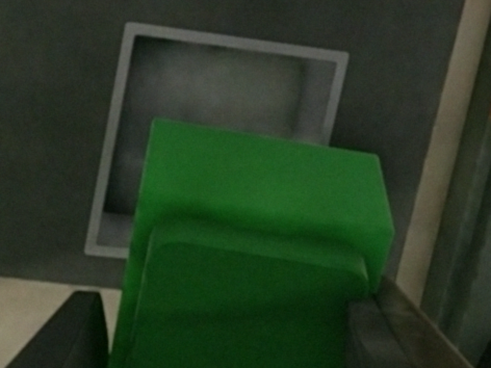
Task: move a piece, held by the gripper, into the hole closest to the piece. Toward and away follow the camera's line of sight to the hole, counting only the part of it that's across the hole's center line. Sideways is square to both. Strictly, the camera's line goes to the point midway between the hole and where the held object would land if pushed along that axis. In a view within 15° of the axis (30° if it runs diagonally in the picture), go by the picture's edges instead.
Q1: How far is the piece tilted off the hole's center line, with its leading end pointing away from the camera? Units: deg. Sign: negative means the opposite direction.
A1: -3

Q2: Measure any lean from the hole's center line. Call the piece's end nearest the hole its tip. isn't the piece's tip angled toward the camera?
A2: yes

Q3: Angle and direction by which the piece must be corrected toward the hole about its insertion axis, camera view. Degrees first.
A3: 2° clockwise

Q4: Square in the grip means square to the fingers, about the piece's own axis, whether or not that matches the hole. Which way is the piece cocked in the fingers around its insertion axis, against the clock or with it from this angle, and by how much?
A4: With the clock, 13°

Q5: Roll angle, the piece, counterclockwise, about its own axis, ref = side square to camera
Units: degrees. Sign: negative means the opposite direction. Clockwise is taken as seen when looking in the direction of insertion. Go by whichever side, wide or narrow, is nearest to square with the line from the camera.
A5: -12

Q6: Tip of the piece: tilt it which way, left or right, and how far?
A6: 15° to the left

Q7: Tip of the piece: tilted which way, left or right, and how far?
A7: 15° to the right

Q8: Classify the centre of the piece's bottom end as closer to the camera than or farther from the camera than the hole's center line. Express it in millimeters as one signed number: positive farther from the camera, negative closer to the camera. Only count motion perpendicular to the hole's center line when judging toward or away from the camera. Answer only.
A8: 5.5

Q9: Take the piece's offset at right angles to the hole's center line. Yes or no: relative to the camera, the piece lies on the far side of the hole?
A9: Yes
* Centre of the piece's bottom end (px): (242, 236)
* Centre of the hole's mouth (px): (216, 153)
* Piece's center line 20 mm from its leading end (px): (244, 325)
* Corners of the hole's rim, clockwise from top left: (134, 30), (337, 62), (291, 267), (95, 244)
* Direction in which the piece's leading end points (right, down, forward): [0.04, -0.42, 0.91]
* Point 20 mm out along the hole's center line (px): (245, 200)
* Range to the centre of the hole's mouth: 16.9 cm
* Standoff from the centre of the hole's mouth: 17.1 mm
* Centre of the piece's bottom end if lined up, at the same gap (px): (241, 193)
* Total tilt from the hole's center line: 15°
